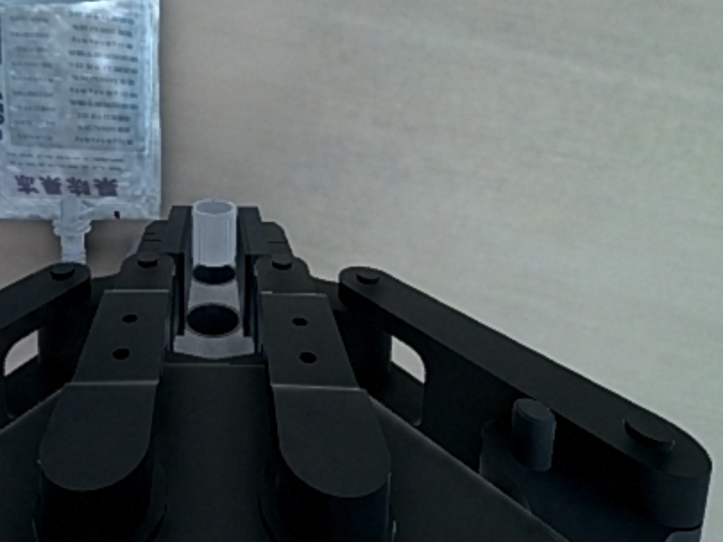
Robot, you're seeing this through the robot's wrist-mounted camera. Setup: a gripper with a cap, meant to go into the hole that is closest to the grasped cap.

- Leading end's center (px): [213, 258]
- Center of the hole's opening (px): [212, 319]
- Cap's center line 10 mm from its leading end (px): [213, 228]
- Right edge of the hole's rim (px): [239, 319]
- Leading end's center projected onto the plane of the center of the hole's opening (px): [212, 325]
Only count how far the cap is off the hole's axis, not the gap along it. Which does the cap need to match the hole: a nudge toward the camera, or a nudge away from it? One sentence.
It needs a nudge away from the camera.
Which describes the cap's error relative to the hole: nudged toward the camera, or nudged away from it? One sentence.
It's nudged toward the camera.
